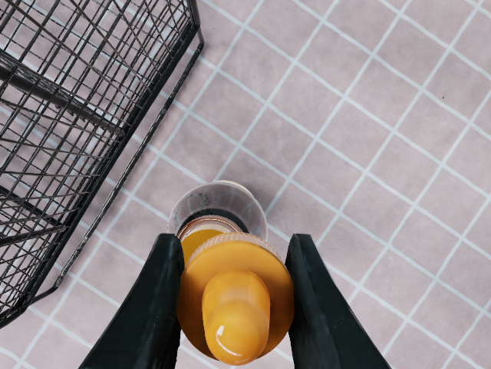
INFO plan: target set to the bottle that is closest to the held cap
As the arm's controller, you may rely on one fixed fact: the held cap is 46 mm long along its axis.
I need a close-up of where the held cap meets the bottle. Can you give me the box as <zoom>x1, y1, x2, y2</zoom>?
<zoom>130, 159, 340, 369</zoom>
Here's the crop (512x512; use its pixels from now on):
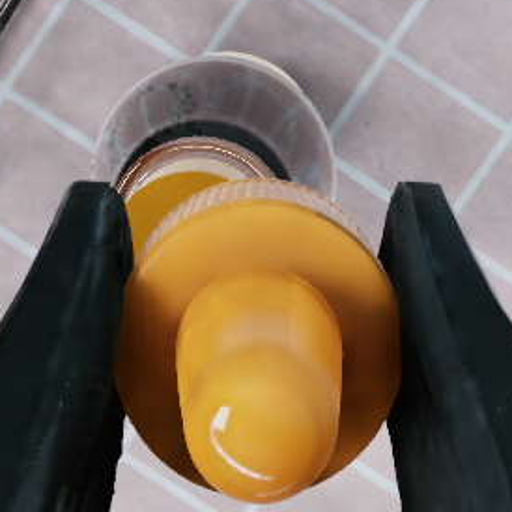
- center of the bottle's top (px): [191, 255]
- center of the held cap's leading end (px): [257, 308]
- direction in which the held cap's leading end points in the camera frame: [-0.03, 0.07, 1.00]
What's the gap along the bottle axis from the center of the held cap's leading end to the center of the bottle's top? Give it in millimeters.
Hard to tell from nearly end-on: probably 23 to 38 mm. A look from the side would help.
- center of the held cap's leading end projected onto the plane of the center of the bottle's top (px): [258, 255]
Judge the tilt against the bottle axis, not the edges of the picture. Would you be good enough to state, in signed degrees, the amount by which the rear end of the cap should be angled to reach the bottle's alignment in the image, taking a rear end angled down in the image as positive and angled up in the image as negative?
+5°
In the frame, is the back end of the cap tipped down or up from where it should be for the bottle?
up
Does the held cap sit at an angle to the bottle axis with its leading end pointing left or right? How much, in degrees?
0°
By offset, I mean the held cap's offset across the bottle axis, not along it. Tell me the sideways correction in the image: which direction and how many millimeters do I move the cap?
Left, 10.2 mm
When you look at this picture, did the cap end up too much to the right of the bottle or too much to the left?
right
